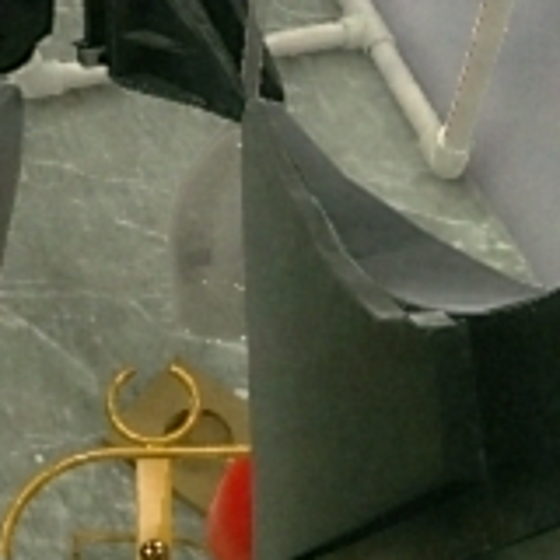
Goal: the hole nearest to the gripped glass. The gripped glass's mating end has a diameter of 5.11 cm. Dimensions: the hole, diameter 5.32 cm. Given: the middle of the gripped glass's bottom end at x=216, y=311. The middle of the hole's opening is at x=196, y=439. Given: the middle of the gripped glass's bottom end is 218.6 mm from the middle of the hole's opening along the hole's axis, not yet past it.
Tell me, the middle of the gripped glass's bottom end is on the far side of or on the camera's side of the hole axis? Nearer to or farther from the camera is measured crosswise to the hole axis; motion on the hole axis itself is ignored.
camera's side
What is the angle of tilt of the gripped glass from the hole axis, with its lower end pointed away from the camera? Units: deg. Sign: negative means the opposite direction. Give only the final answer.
-17.7
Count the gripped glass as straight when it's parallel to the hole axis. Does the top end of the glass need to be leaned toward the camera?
Yes
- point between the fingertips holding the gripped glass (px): x=263, y=87
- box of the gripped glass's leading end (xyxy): [169, 281, 263, 344]
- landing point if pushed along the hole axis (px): x=194, y=457
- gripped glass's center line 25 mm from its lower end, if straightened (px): x=220, y=286
